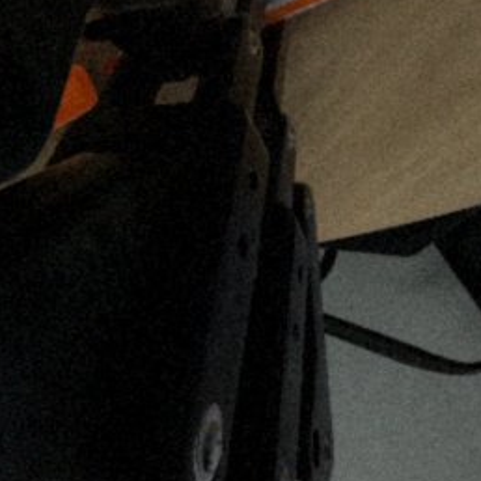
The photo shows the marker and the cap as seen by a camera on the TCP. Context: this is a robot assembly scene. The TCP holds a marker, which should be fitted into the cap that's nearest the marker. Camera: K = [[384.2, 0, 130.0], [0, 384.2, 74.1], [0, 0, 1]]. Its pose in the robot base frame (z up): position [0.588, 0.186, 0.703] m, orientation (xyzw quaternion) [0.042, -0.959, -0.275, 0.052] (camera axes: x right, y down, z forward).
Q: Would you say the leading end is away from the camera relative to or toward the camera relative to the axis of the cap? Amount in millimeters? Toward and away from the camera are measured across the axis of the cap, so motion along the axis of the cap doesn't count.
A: 2.1 mm toward
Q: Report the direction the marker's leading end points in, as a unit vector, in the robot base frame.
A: [0.84, 0.55, -0.01]
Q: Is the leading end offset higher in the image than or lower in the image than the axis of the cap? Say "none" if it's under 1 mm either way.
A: higher
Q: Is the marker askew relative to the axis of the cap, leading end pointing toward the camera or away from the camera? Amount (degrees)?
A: 1 deg away
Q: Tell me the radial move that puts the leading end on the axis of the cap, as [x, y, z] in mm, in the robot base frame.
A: [-1.3, 2.0, -1.0]
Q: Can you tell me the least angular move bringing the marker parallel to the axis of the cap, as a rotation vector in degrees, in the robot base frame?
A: [0, 0, 0]
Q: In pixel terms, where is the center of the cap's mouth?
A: (86, 84)
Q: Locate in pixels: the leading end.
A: (105, 69)
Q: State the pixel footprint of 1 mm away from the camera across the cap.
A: 0.9
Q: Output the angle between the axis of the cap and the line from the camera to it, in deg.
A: 73
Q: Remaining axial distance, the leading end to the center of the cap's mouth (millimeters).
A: 8.7 mm
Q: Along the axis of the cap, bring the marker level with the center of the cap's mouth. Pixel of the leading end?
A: (82, 81)
